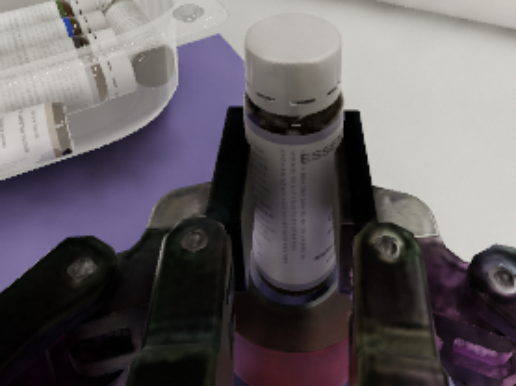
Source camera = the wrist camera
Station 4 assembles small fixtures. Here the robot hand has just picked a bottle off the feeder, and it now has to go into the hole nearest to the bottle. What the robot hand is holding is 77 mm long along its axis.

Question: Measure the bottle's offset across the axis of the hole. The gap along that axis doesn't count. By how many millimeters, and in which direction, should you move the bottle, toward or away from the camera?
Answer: 2 mm away from the camera

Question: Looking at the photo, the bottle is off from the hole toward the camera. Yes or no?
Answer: Yes
